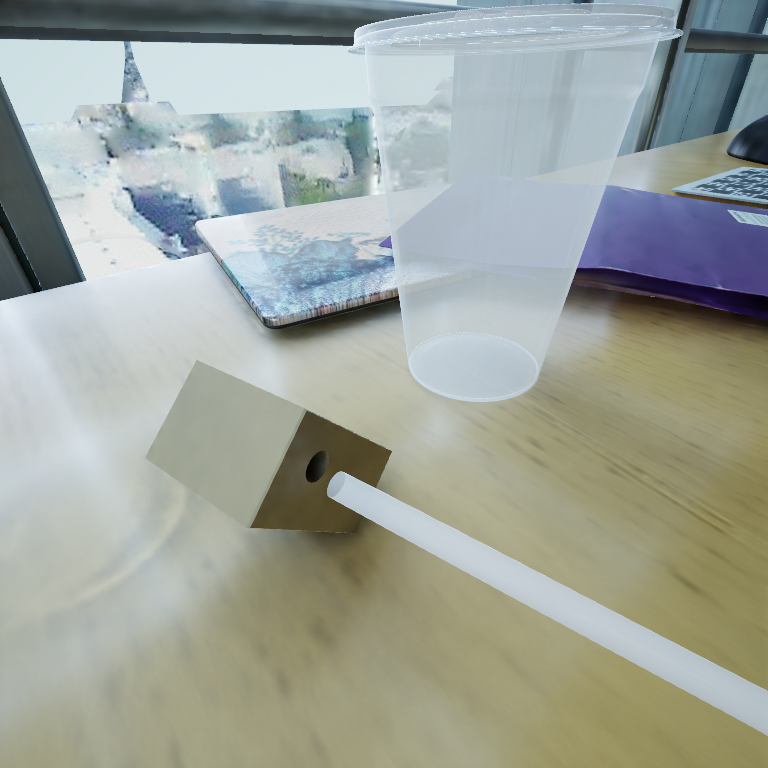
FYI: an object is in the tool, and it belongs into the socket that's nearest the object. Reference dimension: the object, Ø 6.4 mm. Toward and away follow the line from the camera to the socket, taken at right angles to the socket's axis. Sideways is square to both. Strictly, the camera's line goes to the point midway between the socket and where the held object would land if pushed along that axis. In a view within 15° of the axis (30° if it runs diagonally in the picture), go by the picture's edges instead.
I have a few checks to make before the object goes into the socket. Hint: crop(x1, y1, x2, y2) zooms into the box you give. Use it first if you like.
crop(260, 390, 460, 590)
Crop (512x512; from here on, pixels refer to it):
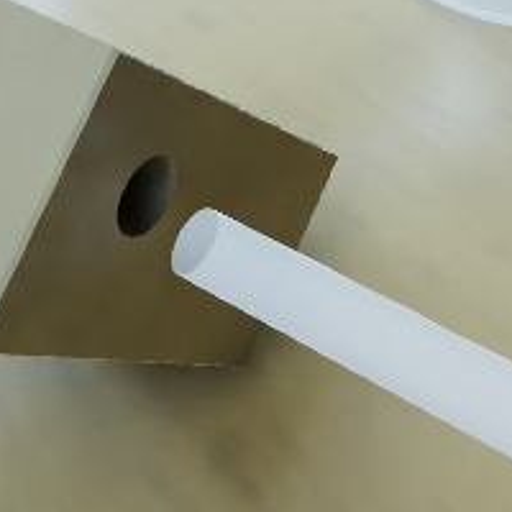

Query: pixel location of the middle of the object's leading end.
(195, 241)

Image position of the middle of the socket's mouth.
(148, 196)

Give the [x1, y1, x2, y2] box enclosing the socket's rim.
[117, 155, 177, 237]

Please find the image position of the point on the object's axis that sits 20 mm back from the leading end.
(382, 340)

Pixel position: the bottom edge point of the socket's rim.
(126, 236)

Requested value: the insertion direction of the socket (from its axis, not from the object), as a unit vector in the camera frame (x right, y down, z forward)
[-0.82, -0.30, 0.49]

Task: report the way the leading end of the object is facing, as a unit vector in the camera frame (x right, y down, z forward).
[-0.82, -0.30, 0.49]

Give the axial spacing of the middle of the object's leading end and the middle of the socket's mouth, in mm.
5.0 mm

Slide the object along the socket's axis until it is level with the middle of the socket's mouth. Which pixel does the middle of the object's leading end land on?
(153, 219)

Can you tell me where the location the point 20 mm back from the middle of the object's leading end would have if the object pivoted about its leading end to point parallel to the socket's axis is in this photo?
(381, 341)

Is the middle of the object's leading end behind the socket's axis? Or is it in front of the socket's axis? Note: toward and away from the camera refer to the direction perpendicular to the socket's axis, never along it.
Behind

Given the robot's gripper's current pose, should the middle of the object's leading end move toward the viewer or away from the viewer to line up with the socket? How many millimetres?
Toward, 2.8 mm
